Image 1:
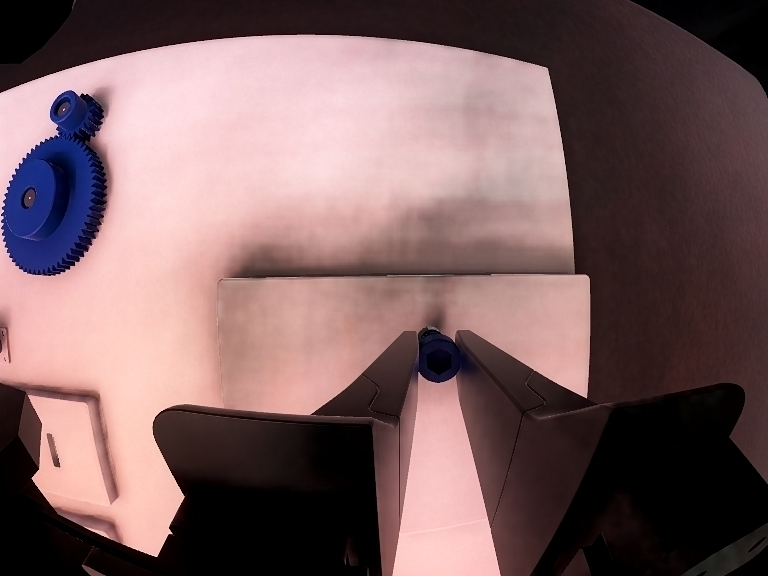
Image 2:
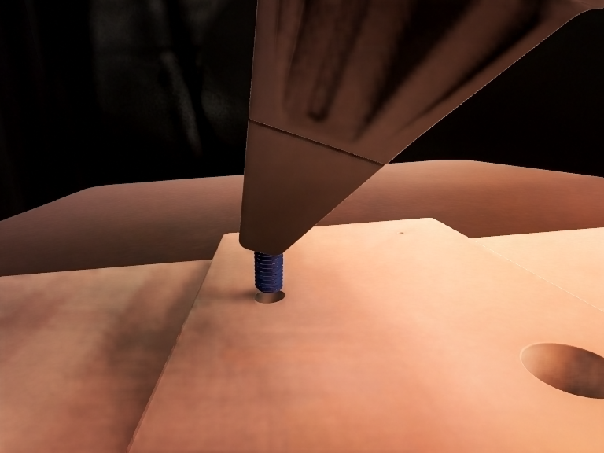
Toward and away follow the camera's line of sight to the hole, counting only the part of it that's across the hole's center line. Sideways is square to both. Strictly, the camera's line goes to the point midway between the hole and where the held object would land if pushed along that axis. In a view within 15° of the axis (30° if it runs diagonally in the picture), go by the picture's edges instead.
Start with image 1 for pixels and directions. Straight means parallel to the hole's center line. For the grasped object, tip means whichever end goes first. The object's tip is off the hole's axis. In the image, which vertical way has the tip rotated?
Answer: Up
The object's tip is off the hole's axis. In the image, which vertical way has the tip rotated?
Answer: Up
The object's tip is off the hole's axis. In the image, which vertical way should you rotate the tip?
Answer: Down
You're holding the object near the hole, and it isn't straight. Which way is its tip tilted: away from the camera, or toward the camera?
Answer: away
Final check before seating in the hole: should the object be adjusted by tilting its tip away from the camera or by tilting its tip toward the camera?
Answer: It should be adjusted by tilting its tip 10.4° toward the camera.
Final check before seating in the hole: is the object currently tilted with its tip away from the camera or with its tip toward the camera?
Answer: It is tilted with its tip 10.4° away from the camera.
